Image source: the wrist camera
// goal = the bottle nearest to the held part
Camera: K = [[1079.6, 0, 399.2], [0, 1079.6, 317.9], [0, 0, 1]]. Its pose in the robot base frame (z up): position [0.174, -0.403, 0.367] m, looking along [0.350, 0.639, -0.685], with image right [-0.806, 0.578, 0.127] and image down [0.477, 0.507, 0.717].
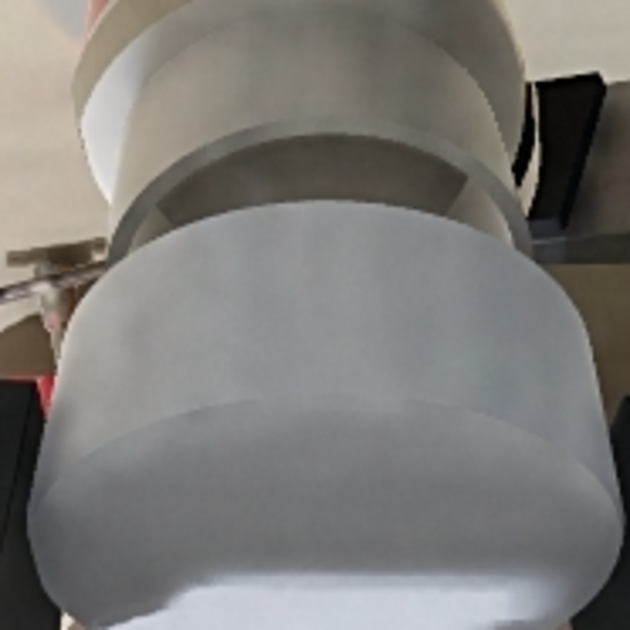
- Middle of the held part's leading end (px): [330, 393]
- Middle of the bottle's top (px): [324, 293]
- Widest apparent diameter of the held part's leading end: 530 px
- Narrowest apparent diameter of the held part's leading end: 324 px
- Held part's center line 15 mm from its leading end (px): [329, 524]
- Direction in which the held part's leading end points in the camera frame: [-0.04, -0.75, 0.66]
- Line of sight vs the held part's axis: 53°
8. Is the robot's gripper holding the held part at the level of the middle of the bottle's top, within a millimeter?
No
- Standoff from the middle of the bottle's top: 13.9 mm
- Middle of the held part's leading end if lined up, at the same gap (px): [335, 390]
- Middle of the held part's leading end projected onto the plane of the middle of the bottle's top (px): [319, 296]
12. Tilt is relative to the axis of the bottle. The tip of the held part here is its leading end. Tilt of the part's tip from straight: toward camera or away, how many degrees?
Toward, 3°
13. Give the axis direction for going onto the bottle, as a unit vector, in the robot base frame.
[0.00, 0.00, -1.00]
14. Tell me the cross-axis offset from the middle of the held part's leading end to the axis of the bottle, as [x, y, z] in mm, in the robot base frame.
[-0.7, 0.0, 0.0]
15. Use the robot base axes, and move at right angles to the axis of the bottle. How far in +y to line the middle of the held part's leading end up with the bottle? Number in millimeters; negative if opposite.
0.0
